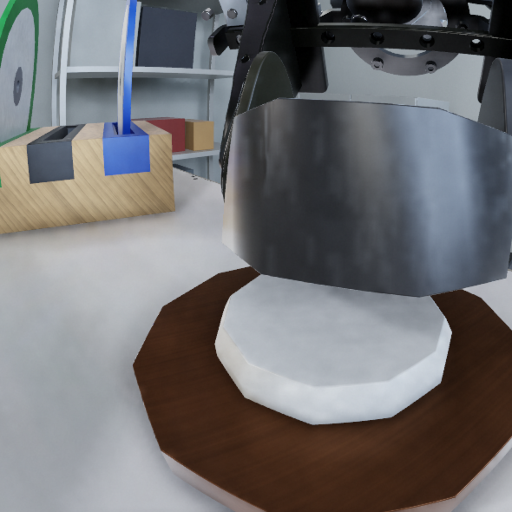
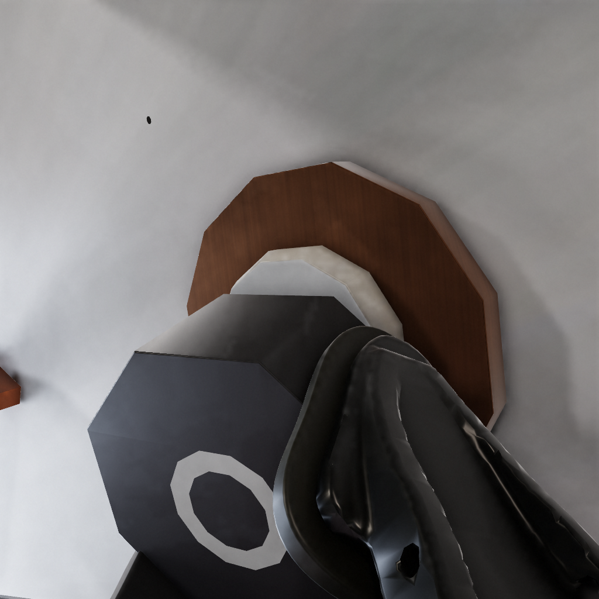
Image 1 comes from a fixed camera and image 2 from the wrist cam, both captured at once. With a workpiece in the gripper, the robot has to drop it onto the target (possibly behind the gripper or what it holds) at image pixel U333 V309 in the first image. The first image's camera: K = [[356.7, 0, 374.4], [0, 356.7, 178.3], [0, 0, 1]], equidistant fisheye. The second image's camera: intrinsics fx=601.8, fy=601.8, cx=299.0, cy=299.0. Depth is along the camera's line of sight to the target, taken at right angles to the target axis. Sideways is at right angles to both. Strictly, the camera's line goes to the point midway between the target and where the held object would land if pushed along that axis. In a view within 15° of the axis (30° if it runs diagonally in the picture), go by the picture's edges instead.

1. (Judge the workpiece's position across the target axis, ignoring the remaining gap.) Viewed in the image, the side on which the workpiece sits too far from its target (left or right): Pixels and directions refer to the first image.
Right
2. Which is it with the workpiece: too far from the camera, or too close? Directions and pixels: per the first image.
Too far from the camera, 12.3 mm.
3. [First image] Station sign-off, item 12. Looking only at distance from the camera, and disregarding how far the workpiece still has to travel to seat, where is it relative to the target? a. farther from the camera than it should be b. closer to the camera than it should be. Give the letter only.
a
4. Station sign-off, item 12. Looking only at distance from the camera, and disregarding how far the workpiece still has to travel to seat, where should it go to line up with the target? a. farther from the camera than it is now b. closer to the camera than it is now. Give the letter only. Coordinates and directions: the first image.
b
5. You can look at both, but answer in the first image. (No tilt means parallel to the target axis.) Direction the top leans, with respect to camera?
Away from the camera.
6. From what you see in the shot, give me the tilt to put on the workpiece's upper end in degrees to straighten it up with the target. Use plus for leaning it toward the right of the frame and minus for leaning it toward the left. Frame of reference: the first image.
-2.6°
